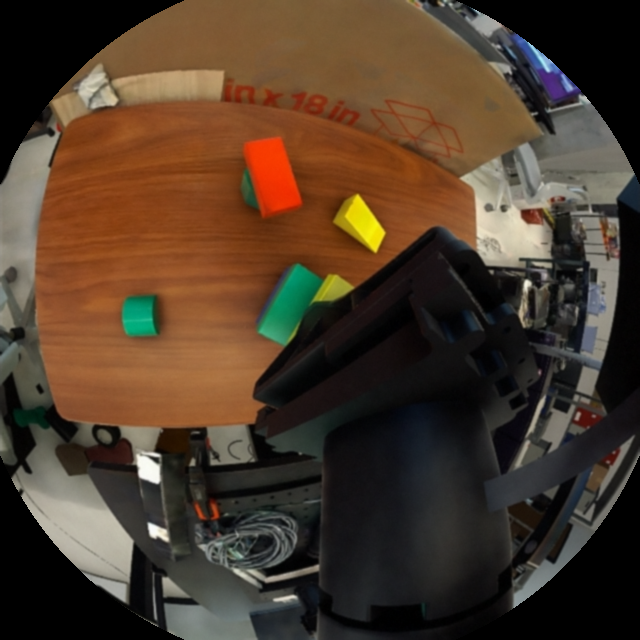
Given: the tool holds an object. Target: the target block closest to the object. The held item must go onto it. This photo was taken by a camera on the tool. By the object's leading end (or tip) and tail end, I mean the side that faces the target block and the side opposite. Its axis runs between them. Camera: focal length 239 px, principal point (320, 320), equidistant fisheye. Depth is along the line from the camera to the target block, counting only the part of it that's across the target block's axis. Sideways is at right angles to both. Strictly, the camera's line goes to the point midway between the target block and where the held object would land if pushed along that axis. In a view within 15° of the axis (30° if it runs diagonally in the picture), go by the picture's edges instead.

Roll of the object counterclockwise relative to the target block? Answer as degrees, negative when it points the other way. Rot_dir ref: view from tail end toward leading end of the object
-1
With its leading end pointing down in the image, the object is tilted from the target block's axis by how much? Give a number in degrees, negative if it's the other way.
-3
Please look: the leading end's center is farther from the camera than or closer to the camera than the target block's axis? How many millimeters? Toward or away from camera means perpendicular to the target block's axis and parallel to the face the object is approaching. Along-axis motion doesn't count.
Farther, 21.1 mm
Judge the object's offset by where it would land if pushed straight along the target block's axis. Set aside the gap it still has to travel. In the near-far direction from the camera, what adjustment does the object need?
Move it nearer the camera.
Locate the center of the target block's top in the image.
(292, 306)
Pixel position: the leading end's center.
(322, 318)
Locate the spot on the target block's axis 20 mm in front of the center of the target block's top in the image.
(301, 309)
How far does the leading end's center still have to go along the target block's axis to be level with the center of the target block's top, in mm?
Unclear from this far: probably 3 to 22 mm. A closer look would settle it.
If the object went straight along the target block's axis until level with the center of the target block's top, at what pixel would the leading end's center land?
(316, 316)
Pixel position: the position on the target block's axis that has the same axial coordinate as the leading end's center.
(297, 308)
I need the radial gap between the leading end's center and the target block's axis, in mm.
21.1 mm
